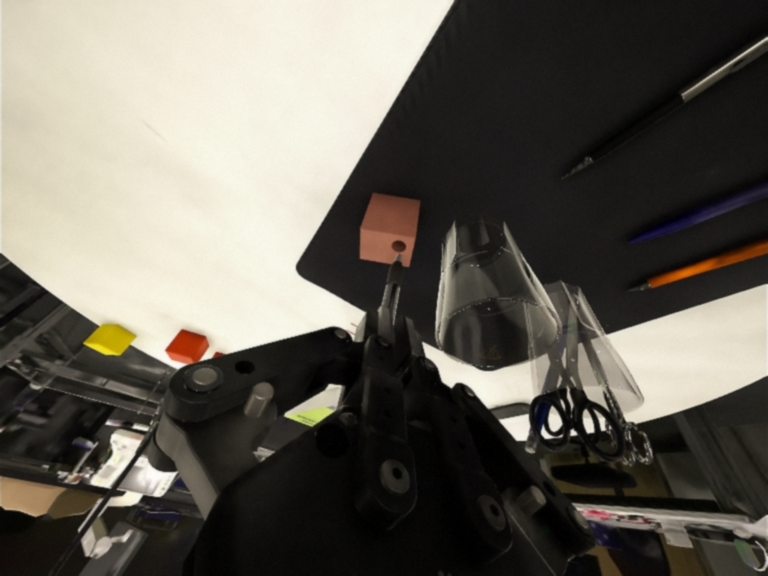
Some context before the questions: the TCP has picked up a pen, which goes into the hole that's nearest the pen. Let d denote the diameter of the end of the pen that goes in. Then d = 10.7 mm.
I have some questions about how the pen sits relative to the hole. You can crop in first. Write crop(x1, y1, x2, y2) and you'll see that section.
crop(360, 200, 460, 300)
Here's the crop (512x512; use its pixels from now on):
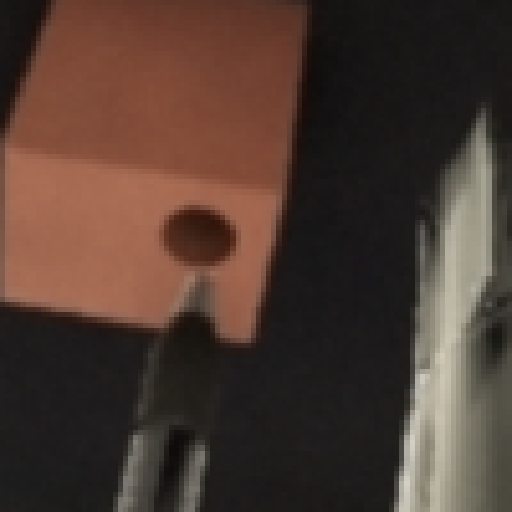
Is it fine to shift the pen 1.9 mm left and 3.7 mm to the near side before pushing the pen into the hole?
No. Swing the pen's back end 5° to the far side, pivoting on its leading end. Then make that move, and push it straight in.
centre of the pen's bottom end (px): (203, 279)
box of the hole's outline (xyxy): [161, 207, 236, 266]
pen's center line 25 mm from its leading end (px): (182, 380)
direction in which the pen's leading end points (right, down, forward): [0.16, -0.68, 0.72]
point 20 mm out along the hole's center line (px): (182, 323)
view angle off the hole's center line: 40°
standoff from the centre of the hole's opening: 5.4 mm
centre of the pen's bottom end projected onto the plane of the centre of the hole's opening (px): (207, 257)
